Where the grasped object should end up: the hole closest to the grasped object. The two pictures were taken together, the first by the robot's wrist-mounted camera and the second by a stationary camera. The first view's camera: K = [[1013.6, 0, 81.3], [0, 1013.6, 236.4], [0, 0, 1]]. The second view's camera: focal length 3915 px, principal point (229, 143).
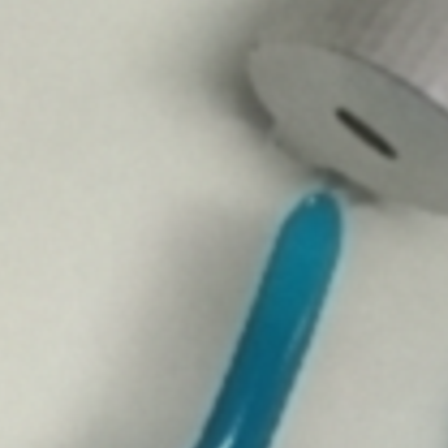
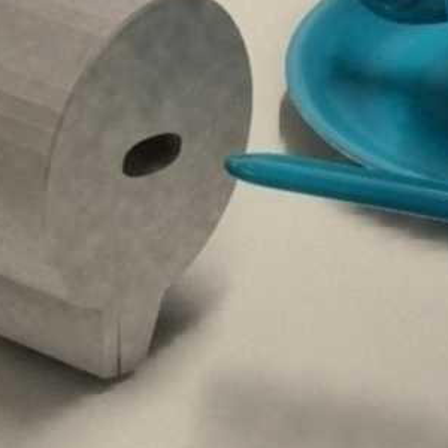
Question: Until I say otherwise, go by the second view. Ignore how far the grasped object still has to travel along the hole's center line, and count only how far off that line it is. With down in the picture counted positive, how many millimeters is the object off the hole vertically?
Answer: -3 mm
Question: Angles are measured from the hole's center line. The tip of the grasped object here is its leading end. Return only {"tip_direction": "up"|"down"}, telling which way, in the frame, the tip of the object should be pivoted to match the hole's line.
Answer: {"tip_direction": "up"}
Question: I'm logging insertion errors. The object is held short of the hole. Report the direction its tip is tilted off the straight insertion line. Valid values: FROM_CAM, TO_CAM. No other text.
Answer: TO_CAM
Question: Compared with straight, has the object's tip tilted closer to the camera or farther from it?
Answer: Closer to the camera.
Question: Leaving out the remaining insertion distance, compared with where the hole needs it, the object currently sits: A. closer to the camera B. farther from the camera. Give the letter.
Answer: A
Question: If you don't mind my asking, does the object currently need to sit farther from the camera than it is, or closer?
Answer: farther
